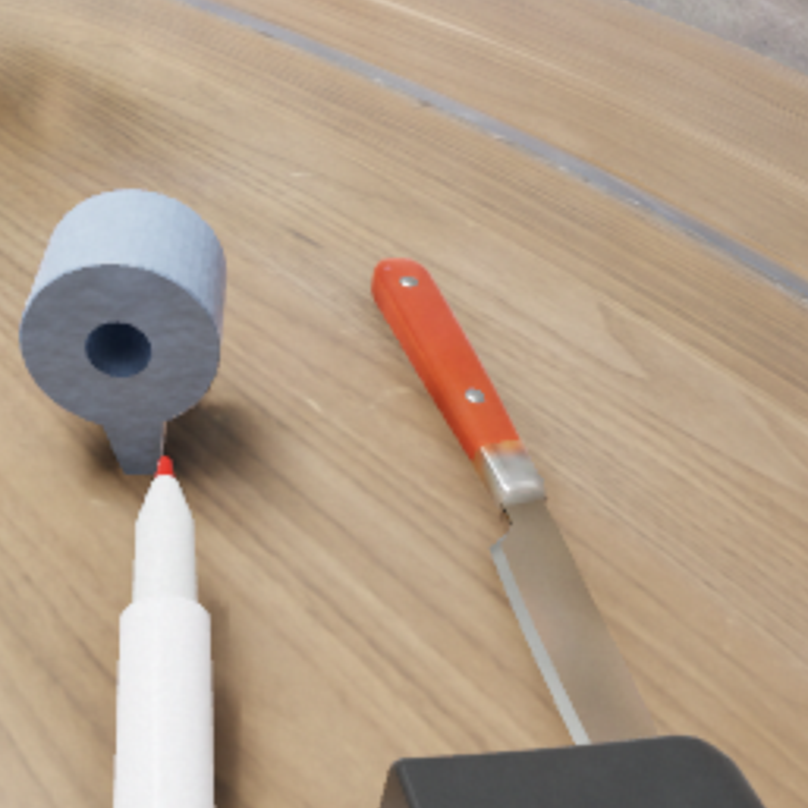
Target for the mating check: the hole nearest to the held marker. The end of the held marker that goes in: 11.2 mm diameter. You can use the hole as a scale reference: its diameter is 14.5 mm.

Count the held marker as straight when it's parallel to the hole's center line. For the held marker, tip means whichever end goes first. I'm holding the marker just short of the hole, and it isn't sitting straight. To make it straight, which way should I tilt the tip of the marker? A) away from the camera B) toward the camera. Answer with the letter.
A
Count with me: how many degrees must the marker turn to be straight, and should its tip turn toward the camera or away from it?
7 degrees, away from the camera.
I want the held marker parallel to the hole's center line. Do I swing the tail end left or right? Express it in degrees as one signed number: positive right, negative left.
-7
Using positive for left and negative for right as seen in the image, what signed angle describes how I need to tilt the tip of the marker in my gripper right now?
-7°
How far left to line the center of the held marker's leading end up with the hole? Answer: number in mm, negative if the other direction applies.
+13.5
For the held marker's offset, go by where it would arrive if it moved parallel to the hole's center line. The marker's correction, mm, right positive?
-13.5 mm
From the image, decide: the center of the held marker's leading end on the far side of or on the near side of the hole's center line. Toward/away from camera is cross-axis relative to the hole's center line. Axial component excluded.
far side
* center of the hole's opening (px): [118, 350]
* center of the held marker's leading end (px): [164, 457]
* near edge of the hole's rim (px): [122, 322]
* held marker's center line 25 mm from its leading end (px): [165, 558]
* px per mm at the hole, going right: 4.6
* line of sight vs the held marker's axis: 49°
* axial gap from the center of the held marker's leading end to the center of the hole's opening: 24.7 mm
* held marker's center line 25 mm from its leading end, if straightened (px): [151, 546]
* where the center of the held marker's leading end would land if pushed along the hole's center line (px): [175, 382]
